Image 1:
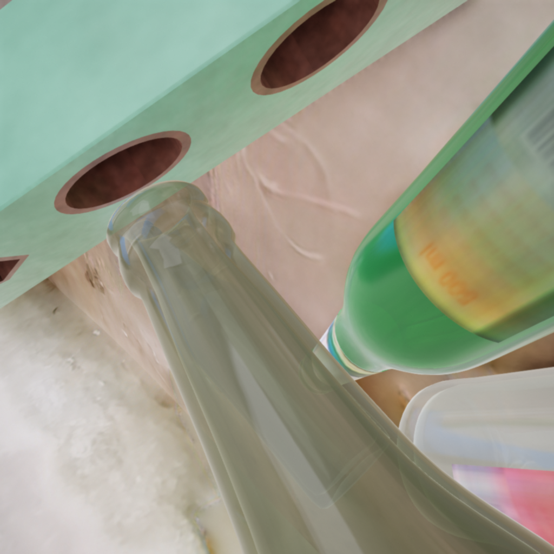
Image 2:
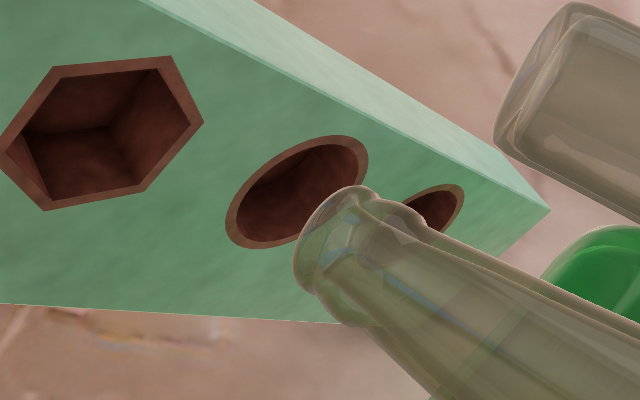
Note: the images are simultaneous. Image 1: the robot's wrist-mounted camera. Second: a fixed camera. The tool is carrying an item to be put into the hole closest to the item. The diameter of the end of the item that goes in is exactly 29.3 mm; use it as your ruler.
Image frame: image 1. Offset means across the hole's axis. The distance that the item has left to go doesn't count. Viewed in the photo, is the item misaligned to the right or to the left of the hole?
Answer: Right

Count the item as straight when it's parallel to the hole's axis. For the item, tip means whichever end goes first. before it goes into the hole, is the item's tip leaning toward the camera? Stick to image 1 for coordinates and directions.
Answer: no

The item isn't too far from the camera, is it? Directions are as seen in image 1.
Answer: No, it isn't.

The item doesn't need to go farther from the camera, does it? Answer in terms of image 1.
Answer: Yes, it does.

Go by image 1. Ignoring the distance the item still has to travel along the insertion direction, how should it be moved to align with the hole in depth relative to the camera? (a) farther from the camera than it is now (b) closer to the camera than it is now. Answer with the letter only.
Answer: a
